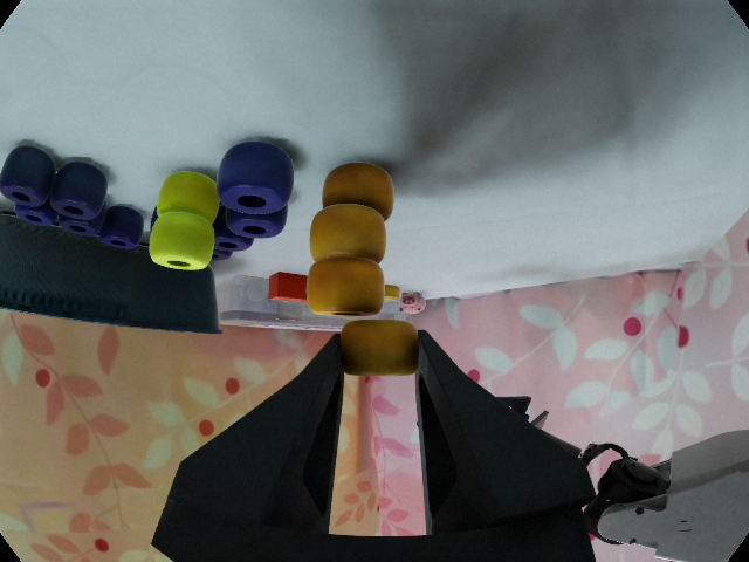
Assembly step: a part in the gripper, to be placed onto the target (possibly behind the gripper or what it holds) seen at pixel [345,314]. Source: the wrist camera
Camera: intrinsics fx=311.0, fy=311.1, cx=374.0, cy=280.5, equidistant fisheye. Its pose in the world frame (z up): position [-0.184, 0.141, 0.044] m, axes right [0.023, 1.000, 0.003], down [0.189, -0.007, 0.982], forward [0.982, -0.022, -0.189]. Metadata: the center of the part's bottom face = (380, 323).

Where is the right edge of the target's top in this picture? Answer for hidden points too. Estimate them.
(380, 314)
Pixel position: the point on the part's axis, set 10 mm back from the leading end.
(379, 351)
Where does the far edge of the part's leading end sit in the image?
(378, 326)
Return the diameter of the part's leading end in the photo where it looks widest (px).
72
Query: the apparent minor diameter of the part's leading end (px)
9
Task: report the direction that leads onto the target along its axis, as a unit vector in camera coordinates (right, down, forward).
[0.00, -0.98, 0.19]
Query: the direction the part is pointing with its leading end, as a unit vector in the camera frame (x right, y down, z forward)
[0.01, -0.97, 0.25]
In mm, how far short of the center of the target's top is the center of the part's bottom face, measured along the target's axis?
3.2 mm
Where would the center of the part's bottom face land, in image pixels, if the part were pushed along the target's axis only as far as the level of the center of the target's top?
(379, 314)
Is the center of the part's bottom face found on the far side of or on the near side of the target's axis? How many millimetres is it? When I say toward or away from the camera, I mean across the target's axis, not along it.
Hard to tell from this view: somewhere between 7.0 mm to the near side and 11.0 mm to the far side. A closer look or another angle would help.
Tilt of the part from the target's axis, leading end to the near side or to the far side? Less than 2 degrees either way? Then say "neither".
far side
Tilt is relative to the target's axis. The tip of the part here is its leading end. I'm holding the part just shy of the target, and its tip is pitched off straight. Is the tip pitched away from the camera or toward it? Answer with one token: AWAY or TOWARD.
AWAY
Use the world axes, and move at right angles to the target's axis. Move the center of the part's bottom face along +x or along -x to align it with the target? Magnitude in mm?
Hard to tell from this view: somewhere between 11.0 mm -x and 2.0 mm +x. I'd look again from closer, or from another side.
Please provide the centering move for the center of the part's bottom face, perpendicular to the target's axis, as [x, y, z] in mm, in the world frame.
[0.0, -12.4, 0.0]
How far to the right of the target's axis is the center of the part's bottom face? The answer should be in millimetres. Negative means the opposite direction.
12.4
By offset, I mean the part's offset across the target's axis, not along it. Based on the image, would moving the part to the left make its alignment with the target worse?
No
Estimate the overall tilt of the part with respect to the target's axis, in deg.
4
